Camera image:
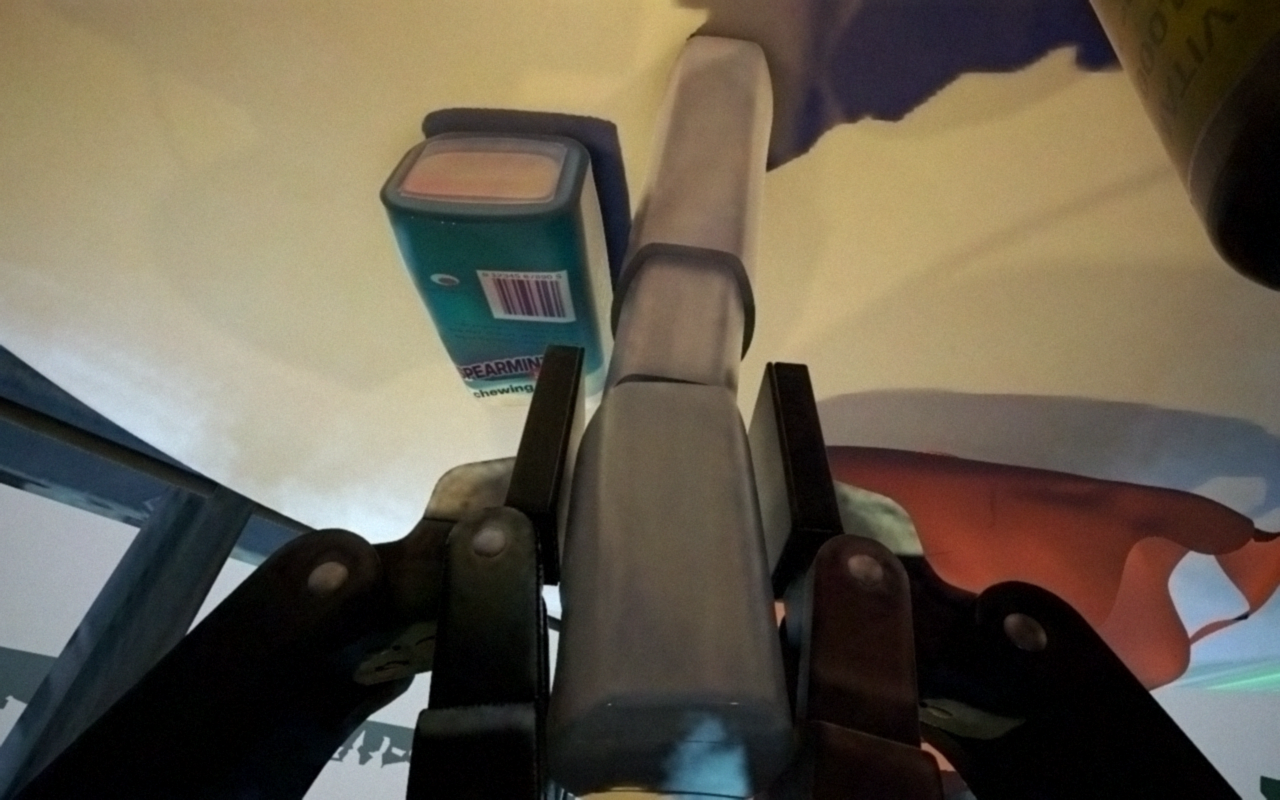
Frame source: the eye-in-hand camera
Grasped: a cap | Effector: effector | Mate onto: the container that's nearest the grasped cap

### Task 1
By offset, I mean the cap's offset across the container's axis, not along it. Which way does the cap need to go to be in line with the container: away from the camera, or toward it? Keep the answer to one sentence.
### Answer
It needs to go away from the camera.
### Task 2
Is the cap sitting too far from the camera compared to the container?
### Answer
No
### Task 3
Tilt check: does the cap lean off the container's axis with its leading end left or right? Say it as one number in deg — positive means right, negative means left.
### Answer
-8
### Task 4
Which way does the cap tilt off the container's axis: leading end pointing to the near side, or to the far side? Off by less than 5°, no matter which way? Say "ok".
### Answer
Far side
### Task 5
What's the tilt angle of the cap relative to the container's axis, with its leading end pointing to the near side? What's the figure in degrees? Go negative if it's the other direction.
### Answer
-13
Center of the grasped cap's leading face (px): x=660, y=479
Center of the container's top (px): x=663, y=441
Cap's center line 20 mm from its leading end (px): x=662, y=589
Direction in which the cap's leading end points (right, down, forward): [0.01, -0.70, 0.71]
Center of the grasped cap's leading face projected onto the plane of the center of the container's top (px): x=667, y=436
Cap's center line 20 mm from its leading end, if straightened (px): x=641, y=598
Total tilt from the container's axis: 16°
